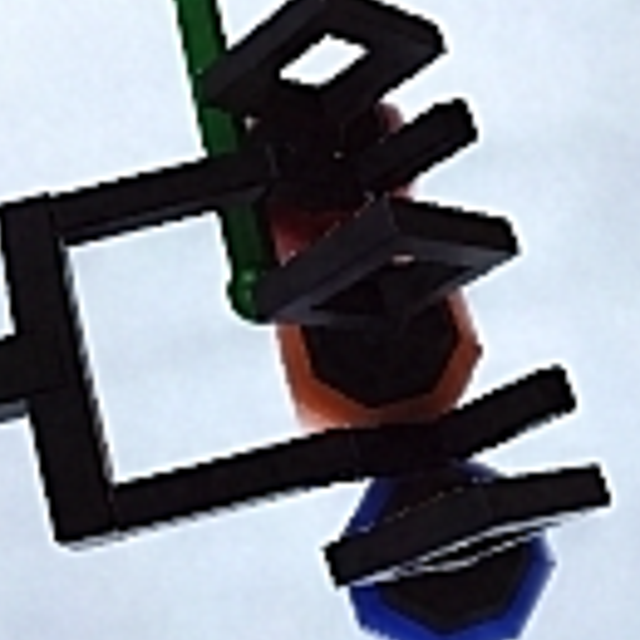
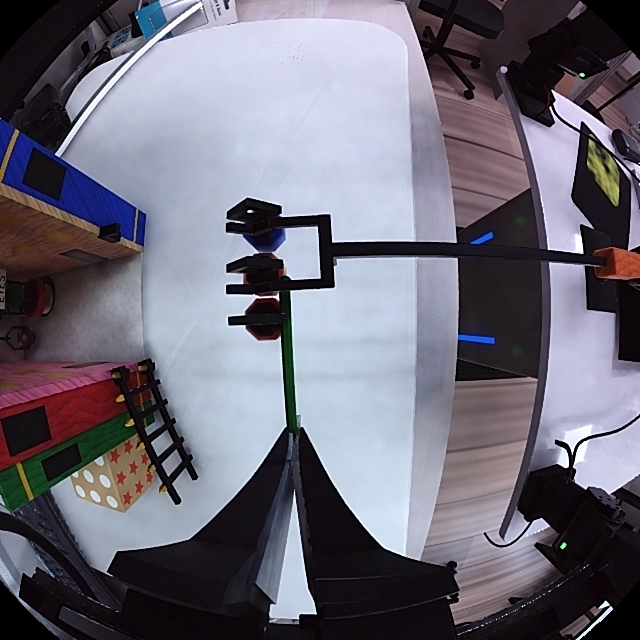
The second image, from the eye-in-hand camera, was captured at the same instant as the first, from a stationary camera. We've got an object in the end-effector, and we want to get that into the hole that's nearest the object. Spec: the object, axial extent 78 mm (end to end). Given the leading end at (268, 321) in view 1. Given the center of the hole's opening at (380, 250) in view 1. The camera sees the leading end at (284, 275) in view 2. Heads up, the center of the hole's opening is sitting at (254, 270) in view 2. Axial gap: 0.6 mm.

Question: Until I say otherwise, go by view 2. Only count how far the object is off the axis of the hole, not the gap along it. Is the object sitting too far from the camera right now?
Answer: Yes

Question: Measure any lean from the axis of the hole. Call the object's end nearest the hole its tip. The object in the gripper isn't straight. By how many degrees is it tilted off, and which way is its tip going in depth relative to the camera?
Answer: 4°, tip toward the camera

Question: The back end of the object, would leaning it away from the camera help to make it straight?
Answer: No

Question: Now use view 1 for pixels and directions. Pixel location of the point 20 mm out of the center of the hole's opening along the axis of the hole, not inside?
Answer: (309, 18)

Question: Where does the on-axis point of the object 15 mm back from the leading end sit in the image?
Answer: (229, 159)

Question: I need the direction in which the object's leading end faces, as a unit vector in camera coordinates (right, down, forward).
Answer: [0.31, 0.83, -0.47]

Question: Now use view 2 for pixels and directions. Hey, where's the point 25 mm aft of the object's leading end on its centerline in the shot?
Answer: (287, 345)

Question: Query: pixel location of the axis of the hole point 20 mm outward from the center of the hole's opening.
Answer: (257, 332)

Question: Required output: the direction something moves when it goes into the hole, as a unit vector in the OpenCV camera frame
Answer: [-0.05, -1.00, -0.02]

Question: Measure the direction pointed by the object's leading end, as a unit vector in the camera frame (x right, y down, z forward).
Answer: [-0.03, -1.00, -0.08]

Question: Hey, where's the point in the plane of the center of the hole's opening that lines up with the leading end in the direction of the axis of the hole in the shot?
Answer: (284, 273)

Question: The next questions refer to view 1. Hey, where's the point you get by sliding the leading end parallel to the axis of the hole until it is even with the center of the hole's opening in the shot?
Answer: (270, 329)

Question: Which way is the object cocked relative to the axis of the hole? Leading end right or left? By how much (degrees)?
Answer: left, 1 degree
